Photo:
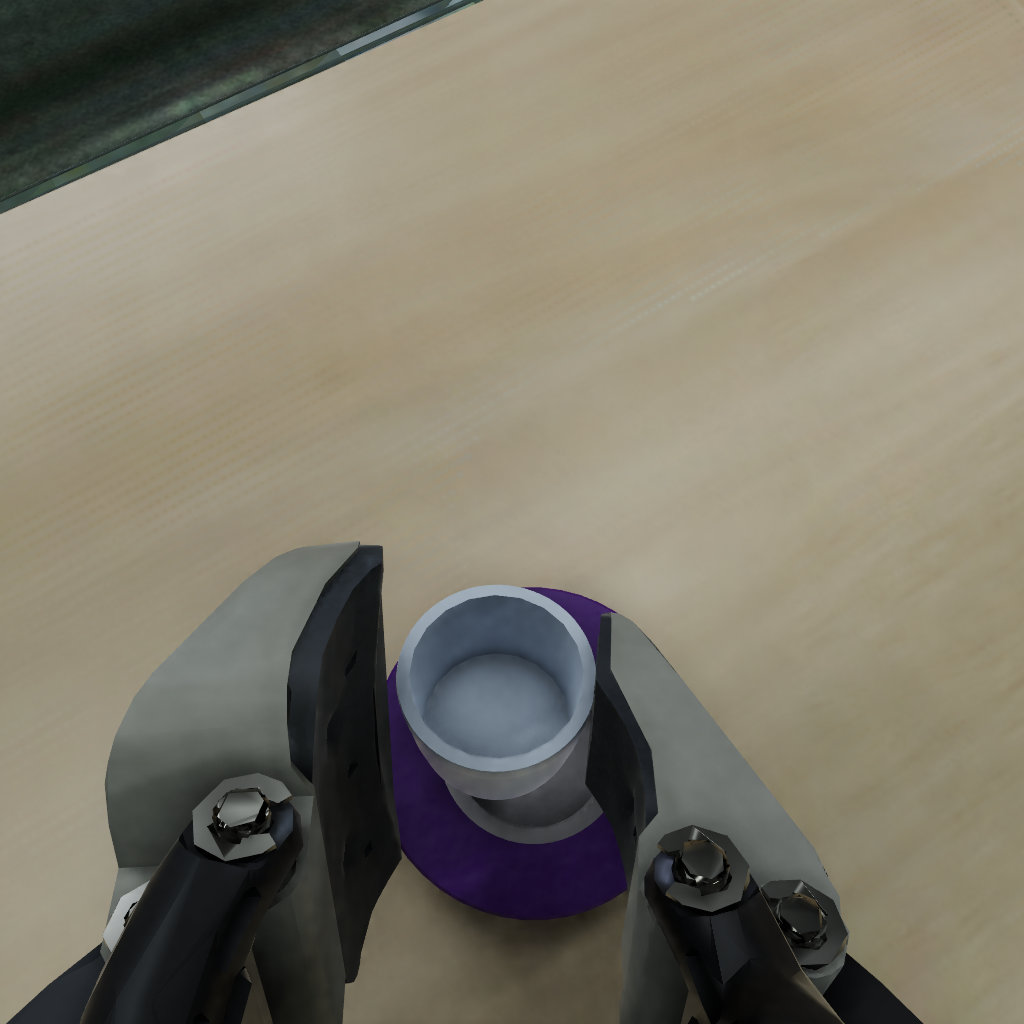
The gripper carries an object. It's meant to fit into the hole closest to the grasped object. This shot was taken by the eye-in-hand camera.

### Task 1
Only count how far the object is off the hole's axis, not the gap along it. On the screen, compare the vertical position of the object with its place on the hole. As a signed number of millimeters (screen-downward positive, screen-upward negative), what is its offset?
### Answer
-1.6 mm
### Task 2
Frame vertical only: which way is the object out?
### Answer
Toward the top
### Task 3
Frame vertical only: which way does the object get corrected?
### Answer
Toward the bottom
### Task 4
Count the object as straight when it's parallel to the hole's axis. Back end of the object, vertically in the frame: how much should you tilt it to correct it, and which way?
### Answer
13°, down
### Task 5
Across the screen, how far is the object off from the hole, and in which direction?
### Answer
6.5 mm to the left
